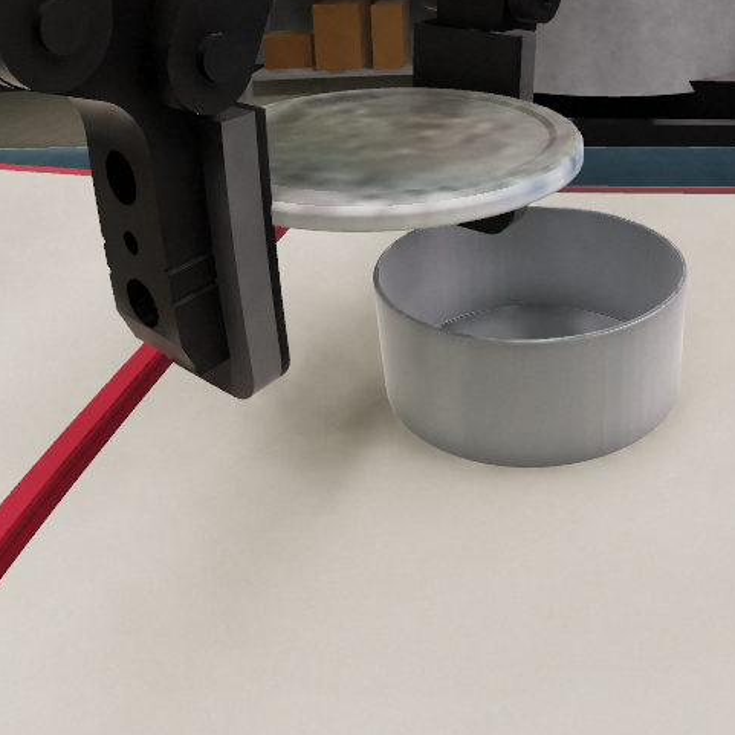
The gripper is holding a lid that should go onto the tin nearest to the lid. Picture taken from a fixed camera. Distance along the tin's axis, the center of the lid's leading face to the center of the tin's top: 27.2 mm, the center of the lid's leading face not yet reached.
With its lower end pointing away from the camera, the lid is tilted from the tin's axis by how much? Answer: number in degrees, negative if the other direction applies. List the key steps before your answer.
If it were straight, the lid would be seen about 73° from end-on
It's seen about 72° from end-on
Its top leans 73 - 72 = 1° nearer to the camera, so its lower end points further from the camera
=> 1
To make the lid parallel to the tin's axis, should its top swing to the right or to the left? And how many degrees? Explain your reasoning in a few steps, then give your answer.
Lower end at (385, 154)
10 mm back along its center line: (383, 88)
If it were straight, that would be at (381, 87)
The difference has a component of 1.8 px to the right
At about 6.84 px/mm, that's 1.8 / 6.84 = 0.3 mm
Its top leans asin(0.3 / 10) = 2° that way, so its lower end points to the left
=> 2° left
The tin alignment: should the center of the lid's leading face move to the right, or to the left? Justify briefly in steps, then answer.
Lower end at (385, 154), tin at (529, 261)
Gap along the axis ≈ 27.2 mm
Pushed straight on, it lands at (400, 316)
Its miss has a component of 132.4 px to the left
Scale that way ≈ 5.84 px/mm
Offset = 132.4 / 5.84 = 22.7 mm
=> right
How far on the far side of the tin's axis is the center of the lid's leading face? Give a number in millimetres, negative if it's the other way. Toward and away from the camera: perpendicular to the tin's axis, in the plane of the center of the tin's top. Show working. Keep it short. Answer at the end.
Lower end at (385, 154), tin at (529, 261)
Gap along the axis ≈ 27.2 mm
Pushed straight on, it lands at (400, 316)
Its miss has a component of 48.0 px nearer to the camera
Scale that way ≈ 2.63 px/mm
Offset = 48.0 / 2.63 = 18.3 mm
=> -18.3
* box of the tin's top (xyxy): [371, 205, 685, 341]
